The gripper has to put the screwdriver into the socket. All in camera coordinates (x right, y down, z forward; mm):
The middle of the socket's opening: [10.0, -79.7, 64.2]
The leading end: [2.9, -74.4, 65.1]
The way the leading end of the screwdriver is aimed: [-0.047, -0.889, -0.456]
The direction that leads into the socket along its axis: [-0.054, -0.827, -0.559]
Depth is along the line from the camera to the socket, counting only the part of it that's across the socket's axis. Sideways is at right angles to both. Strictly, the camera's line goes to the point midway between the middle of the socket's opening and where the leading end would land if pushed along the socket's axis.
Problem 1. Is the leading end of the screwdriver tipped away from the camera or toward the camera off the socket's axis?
Away

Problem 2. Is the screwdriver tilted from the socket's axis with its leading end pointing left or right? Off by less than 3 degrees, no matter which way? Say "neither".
neither

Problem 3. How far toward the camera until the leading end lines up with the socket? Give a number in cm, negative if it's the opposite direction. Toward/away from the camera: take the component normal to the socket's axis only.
-0.3

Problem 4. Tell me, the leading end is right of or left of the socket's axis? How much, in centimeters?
Left, 0.7 cm
